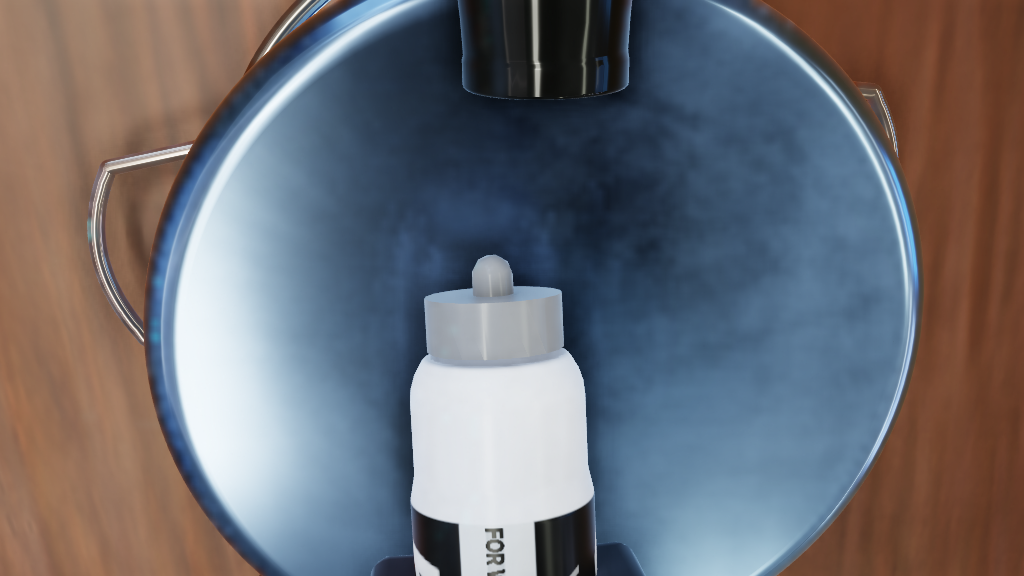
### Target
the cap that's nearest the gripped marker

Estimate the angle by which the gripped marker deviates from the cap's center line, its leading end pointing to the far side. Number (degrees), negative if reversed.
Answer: 14.6
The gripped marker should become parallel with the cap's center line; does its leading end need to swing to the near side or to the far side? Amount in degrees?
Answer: 14.6° to the near side
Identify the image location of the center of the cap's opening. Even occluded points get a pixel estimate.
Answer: [545, 85]
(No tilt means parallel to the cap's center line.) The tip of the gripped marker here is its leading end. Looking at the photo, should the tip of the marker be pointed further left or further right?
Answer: It should be pointed further right.
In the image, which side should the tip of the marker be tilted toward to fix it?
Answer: Right
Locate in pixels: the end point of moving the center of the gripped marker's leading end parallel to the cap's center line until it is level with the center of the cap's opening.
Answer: [486, 99]
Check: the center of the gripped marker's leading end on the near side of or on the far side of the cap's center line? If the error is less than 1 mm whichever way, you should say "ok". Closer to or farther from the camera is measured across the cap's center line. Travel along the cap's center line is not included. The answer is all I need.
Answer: Near side
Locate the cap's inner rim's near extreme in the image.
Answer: [547, 99]
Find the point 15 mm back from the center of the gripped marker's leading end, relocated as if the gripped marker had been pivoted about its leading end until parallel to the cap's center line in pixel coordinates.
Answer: [495, 398]
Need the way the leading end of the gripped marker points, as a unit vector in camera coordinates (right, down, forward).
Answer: [-0.05, -0.99, -0.11]
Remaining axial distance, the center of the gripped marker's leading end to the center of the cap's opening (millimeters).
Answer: 14.4 mm
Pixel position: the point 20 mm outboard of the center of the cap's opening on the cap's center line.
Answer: [546, 284]
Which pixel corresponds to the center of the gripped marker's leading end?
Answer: [491, 254]
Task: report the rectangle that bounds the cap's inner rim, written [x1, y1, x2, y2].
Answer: [470, 74, 620, 99]
